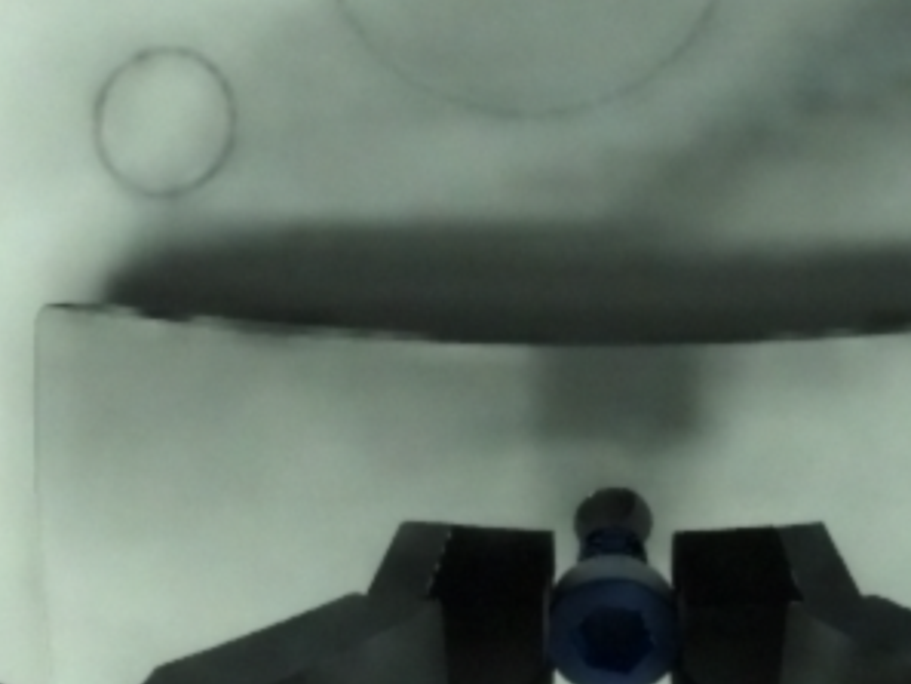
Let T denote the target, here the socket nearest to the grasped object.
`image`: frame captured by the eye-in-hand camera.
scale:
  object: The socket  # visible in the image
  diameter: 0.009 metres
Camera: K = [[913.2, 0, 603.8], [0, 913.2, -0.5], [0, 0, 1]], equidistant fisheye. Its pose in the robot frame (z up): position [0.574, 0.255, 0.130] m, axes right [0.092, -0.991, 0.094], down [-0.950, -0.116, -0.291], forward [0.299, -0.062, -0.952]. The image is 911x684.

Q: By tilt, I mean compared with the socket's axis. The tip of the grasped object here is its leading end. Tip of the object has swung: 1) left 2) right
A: 2
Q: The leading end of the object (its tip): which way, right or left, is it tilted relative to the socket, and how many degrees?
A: Right, 6°
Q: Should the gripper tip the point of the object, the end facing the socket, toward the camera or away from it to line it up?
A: Toward the camera
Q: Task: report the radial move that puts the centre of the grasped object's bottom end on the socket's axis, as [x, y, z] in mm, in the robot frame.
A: [4.1, 0.2, 0.0]
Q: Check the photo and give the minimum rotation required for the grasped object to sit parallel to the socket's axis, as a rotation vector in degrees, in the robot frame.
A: [6, 0, 0]
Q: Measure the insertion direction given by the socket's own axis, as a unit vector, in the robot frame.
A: [0.00, 0.00, -1.00]
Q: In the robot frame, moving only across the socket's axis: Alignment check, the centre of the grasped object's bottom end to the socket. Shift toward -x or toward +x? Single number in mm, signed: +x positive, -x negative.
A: 4
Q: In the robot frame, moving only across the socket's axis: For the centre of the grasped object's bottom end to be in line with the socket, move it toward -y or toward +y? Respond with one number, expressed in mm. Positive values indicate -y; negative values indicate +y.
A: 0
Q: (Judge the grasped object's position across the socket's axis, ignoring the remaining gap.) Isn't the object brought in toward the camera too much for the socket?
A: No
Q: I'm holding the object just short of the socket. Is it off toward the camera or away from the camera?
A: It's off away from the camera.
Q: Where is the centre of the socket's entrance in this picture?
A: (613, 523)
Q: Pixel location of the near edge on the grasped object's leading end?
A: (601, 525)
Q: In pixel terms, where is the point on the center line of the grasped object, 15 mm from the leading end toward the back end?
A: (611, 594)
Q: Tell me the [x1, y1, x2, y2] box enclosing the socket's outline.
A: [575, 488, 650, 557]
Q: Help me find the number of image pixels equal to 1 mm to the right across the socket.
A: 8.3
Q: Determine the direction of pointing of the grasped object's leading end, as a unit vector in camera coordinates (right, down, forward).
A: [0.02, 0.31, 0.95]
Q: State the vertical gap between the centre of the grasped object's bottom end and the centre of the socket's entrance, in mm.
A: 1 mm
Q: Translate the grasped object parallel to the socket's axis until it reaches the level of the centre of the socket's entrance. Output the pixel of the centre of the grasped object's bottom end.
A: (612, 554)
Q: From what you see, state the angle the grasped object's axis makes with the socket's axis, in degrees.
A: 6°
